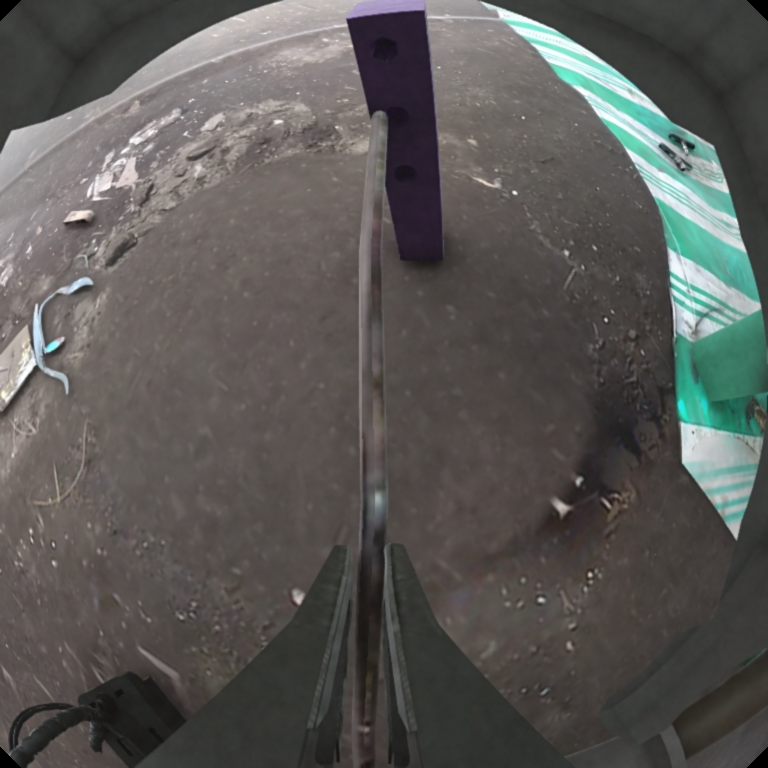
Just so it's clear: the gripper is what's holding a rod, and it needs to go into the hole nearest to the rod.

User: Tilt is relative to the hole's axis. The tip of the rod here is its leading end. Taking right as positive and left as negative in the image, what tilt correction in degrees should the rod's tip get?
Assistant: 4.3°
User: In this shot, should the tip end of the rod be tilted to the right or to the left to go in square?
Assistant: It should be tilted to the right.
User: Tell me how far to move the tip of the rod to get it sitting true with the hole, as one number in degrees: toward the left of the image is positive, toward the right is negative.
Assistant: -4.3°
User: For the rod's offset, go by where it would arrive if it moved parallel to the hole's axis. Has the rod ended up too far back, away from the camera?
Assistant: No
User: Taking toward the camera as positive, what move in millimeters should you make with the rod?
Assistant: -1.4 mm
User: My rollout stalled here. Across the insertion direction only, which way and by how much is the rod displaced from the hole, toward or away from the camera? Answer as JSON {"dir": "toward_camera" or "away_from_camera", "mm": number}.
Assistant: {"dir": "toward_camera", "mm": 1.4}
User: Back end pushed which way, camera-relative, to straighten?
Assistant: Toward the camera.
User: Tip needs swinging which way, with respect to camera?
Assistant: Away from the camera.
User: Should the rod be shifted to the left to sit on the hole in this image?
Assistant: No
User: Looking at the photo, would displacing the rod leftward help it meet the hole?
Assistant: No
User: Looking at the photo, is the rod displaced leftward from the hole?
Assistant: Yes
